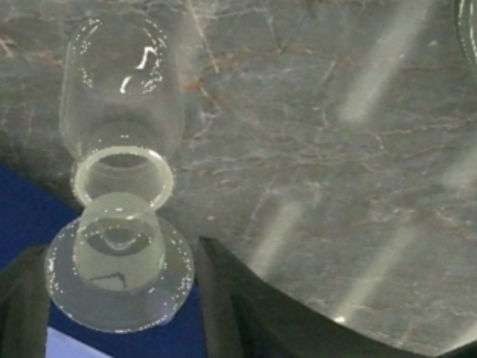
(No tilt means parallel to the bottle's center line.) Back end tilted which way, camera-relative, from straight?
Toward the camera.
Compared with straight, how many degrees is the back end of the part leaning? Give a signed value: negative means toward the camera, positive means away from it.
-14°
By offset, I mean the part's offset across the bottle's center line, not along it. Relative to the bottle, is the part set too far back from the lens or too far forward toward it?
Too far forward toward the lens, 3.0 mm.
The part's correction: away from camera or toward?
Away from the camera.
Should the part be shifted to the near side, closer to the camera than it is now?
No
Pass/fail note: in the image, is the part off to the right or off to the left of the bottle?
Off to the left
